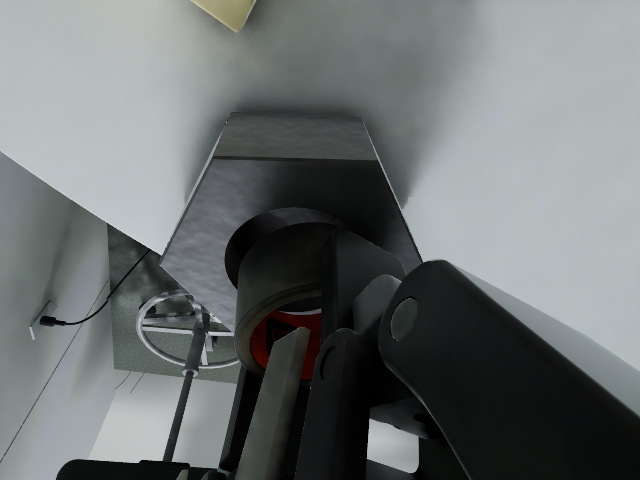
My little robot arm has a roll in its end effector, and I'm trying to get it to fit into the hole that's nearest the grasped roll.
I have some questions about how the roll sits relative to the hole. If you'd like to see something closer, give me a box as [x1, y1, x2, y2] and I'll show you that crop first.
[150, 160, 460, 470]
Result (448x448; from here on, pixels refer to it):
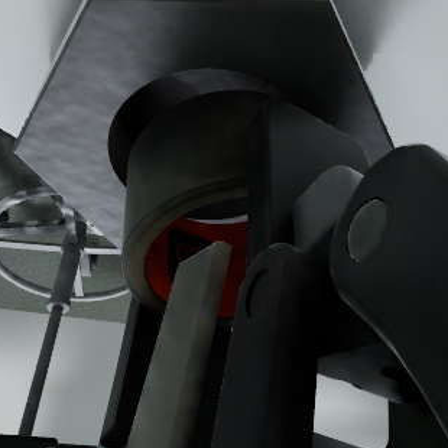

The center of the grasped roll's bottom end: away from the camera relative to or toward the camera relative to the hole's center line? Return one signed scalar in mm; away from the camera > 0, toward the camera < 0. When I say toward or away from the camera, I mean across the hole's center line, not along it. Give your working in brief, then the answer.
Leading end at (228,170), hole at (209,153)
Gap along the axis ≈ 2.8 mm
Pushed straight in, it lands at (228,161)
Its miss has a component of 8.8 px away from the camera
Scale that way ≈ 3.16 px/mm
Offset = 8.8 / 3.16 = 2.8 mm
Answer: 2.8

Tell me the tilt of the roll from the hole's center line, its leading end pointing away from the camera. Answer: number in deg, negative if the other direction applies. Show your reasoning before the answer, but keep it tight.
Leading end at (228,170)
20 mm back along its center line: (238,238)
If it were straight, that would be at (231,239)
The difference has a component of 0.1 px toward the camera
At about 3.19 px/mm, that's 0.1 / 3.19 = 0.0 mm
Its tail end leans asin(0.0 / 20) = 0° that way
Answer: 0

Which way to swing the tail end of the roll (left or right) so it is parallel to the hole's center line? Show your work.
Leading end at (228,170)
20 mm back along its center line: (238,238)
If it were straight, that would be at (231,239)
The difference has a component of 7.8 px right
At about 4.97 px/mm, that's 7.8 / 4.97 = 1.6 mm
Its tail end leans asin(1.6 / 20) = 5° that way, so its leading end points left
Answer: left

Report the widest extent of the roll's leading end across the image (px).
199 px

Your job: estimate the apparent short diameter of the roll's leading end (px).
144 px

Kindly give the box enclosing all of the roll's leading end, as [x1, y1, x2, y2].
[127, 88, 325, 234]

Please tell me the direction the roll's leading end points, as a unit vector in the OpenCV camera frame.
[-0.13, -0.61, 0.78]

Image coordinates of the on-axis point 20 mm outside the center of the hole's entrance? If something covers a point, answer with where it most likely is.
(209,219)
